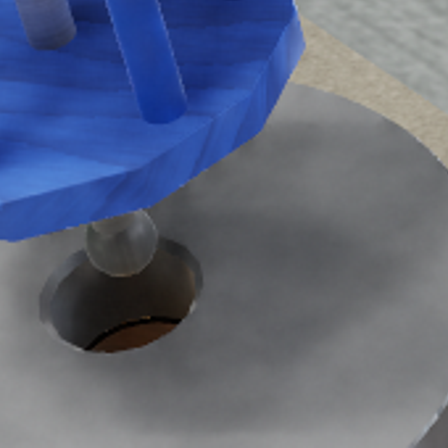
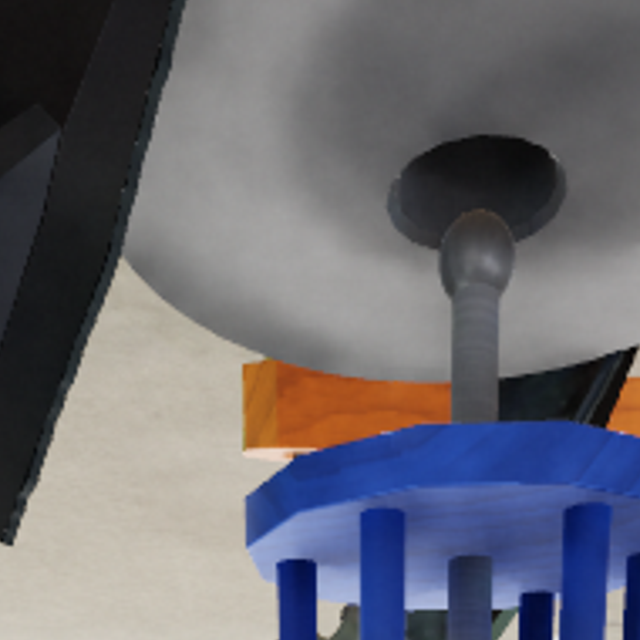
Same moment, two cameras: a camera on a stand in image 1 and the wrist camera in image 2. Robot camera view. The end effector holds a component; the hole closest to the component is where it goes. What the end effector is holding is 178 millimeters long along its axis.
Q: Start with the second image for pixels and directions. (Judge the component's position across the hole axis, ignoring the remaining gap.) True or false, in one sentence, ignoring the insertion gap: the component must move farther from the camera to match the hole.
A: True, it must move farther from the camera.

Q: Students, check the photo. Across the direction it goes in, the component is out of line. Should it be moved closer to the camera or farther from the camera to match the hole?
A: Farther

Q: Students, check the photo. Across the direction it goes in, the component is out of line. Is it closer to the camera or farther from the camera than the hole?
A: Closer

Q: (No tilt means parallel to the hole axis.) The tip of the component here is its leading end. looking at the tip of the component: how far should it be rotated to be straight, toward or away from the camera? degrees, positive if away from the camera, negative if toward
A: +2°

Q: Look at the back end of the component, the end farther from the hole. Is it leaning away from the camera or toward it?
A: Away

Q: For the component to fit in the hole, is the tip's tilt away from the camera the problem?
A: No
